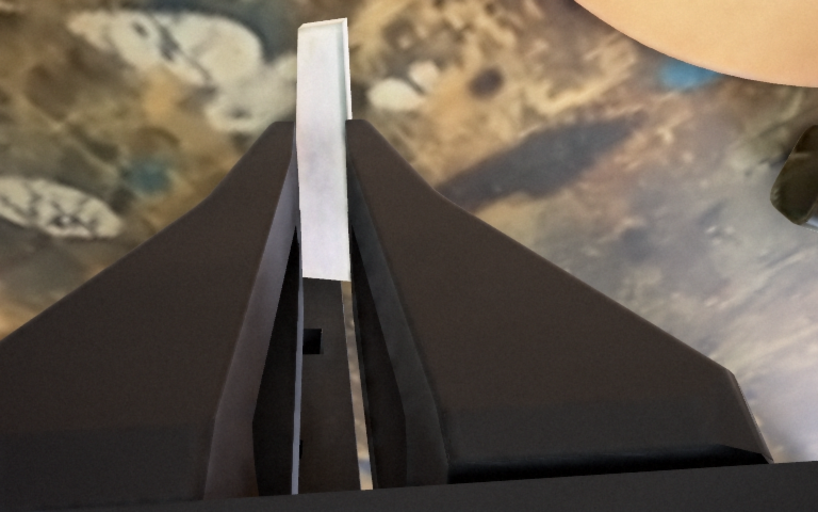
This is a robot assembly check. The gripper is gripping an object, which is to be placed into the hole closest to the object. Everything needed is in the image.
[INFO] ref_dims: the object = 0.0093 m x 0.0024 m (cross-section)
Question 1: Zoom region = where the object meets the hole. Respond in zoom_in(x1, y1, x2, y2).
zoom_in(150, 40, 510, 400)
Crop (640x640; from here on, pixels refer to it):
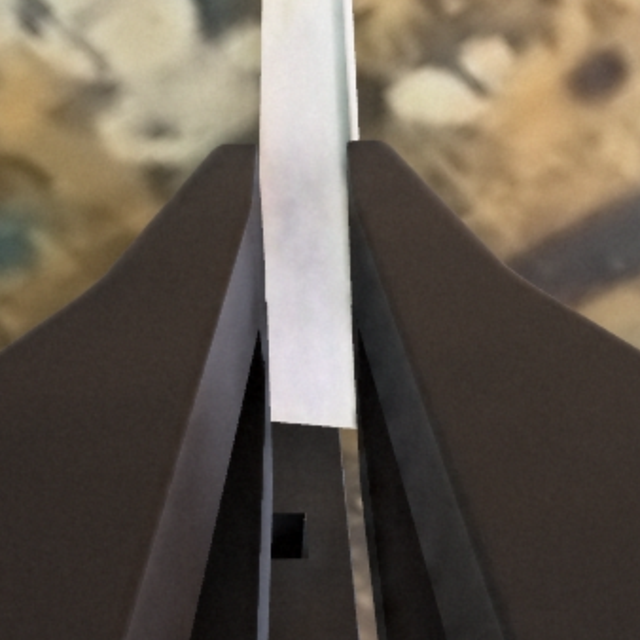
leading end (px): (313, 418)
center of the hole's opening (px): (236, 536)
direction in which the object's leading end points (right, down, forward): [-0.03, 0.87, 0.50]
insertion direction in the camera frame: [-0.12, 0.73, 0.67]
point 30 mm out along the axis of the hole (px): (248, 269)
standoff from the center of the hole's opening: 15 mm
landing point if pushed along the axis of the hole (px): (303, 542)
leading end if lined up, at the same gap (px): (242, 412)
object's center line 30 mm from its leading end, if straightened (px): (340, 109)
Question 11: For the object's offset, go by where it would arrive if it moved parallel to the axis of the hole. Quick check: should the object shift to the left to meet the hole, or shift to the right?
It should shift to the left.
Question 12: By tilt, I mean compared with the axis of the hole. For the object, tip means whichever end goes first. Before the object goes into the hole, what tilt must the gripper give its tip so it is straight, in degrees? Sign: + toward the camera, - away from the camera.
-13°
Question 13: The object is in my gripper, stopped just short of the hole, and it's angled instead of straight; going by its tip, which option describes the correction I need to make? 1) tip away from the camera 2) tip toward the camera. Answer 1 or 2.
1
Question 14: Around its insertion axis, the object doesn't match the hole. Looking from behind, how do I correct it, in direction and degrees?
Counter-clockwise by 19°
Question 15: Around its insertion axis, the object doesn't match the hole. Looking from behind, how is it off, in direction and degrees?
Clockwise by 19°
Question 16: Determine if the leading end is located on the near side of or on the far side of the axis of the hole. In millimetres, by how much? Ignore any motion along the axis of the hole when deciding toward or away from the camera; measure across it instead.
0 mm
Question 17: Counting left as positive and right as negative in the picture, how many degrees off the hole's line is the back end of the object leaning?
5°
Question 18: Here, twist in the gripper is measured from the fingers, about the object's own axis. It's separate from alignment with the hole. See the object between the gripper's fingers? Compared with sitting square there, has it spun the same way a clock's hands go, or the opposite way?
It has spun the same way as a clock's hands, by 16°.
